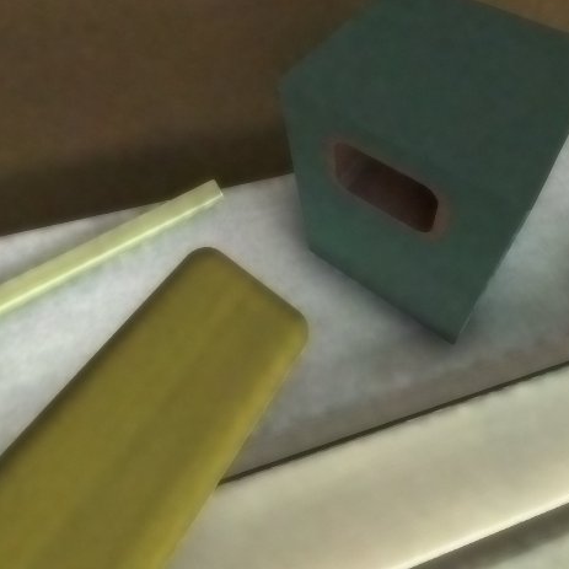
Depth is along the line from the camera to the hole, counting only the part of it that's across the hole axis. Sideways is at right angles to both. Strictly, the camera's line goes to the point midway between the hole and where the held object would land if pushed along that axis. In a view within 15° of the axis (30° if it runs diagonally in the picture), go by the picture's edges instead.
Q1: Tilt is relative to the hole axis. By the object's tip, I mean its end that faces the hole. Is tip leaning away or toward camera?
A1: away

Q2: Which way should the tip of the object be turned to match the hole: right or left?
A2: Right

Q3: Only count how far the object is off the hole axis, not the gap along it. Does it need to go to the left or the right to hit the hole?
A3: right

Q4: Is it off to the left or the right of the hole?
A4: left

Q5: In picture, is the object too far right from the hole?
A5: No

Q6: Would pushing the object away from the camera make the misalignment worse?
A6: No

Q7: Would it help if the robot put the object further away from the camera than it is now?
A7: Yes

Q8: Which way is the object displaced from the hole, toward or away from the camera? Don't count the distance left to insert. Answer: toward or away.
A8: toward
